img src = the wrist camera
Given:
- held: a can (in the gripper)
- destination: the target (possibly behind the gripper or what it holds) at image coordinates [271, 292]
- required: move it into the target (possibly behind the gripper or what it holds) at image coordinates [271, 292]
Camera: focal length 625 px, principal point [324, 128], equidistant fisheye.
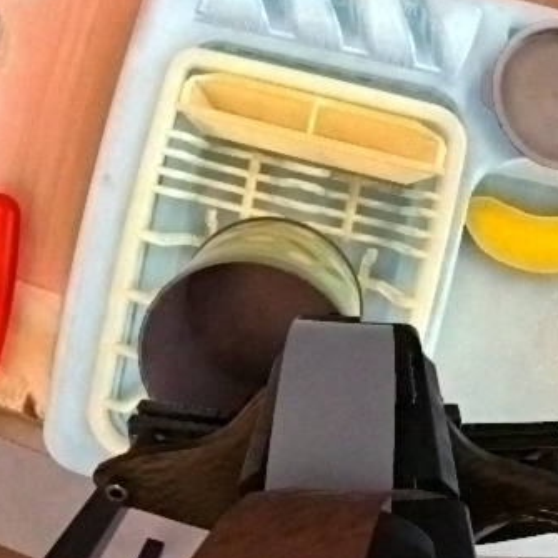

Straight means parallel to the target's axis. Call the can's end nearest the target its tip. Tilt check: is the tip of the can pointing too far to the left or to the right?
right
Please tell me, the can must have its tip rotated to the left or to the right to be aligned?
To the left.
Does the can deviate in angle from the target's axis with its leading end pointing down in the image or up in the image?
up
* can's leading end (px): [270, 305]
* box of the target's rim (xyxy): [97, 60, 456, 503]
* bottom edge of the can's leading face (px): [273, 387]
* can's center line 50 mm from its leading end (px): [249, 360]
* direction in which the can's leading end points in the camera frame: [0.04, -0.04, 1.00]
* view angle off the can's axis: 20.0°
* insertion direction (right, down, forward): [-0.03, 0.12, 0.99]
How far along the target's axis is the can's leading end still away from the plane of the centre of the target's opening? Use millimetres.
Unclear when looking along the axis: probably 15 to 42 mm. A side view would settle it.
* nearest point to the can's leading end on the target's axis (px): [267, 302]
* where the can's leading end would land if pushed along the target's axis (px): [274, 295]
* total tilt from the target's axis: 10.3°
